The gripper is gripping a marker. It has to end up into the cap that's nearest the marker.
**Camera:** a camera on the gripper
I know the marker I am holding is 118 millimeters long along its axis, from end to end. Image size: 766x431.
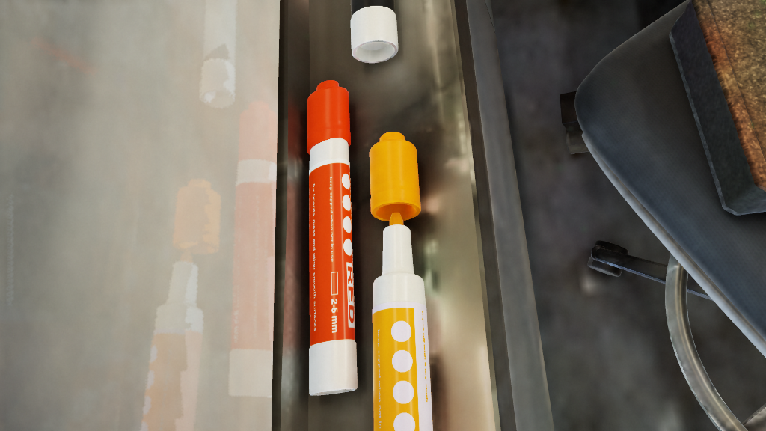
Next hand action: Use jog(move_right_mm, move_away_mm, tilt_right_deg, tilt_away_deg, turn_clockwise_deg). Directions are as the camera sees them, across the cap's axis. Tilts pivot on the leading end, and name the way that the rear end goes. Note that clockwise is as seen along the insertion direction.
jog(0.0, 3.4, 1, 3, 0)
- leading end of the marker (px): (396,213)
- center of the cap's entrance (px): (396,212)
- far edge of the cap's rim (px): (396,219)
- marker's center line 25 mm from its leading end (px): (398,281)
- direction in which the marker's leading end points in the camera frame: [-0.02, -0.90, 0.44]
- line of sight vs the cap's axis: 67 deg
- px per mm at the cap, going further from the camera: 1.1
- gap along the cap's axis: 1.8 mm
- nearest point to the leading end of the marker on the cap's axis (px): (396,216)
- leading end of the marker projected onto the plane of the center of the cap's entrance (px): (395,208)
